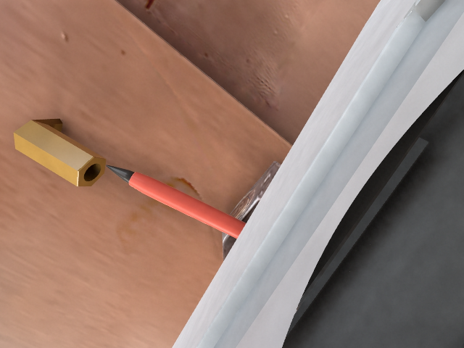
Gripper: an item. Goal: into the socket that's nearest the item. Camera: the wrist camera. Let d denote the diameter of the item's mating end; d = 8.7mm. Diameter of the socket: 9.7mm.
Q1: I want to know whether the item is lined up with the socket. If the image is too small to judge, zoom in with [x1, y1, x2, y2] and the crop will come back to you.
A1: [60, 110, 170, 220]
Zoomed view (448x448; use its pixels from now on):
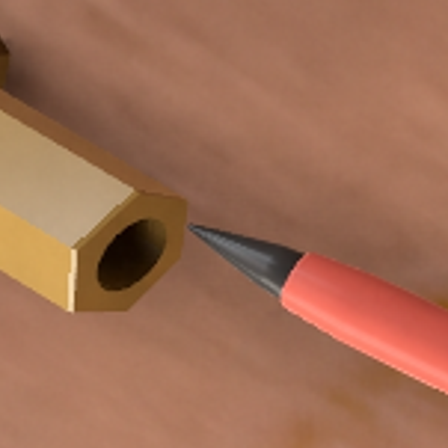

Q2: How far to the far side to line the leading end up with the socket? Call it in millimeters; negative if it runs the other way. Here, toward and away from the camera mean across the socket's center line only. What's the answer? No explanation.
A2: -1

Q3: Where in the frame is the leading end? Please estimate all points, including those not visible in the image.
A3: (188, 225)

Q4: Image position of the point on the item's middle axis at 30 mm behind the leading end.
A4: (422, 339)

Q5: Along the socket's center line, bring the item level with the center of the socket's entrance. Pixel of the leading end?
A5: (168, 213)

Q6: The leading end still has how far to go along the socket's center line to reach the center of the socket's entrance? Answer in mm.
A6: 3 mm

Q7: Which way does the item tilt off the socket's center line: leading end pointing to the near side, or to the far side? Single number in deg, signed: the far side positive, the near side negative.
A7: -10.8

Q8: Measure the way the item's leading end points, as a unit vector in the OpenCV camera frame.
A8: [-0.88, -0.45, -0.11]

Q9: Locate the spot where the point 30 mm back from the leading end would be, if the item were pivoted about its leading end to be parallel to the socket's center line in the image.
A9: (402, 352)

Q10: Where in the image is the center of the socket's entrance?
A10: (133, 254)

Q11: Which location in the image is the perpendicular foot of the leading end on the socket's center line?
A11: (153, 267)

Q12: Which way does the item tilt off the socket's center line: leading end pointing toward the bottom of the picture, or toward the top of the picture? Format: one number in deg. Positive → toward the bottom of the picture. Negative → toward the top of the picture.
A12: 5.1

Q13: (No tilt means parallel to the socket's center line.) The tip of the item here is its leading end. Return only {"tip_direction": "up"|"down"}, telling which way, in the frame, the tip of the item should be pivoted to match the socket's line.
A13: {"tip_direction": "up"}
